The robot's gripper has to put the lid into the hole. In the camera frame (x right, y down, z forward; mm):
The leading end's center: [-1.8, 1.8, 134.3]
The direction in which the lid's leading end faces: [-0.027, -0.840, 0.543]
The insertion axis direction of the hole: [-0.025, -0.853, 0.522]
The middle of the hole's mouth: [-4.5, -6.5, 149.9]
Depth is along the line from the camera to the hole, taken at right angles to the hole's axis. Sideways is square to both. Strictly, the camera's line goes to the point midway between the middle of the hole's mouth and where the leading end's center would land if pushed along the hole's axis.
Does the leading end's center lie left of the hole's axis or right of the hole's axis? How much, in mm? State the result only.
2.2 mm right
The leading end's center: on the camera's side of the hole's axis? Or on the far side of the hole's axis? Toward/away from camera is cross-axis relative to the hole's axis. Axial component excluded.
Camera's side
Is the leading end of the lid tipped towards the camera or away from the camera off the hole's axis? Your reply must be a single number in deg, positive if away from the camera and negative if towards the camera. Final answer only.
1
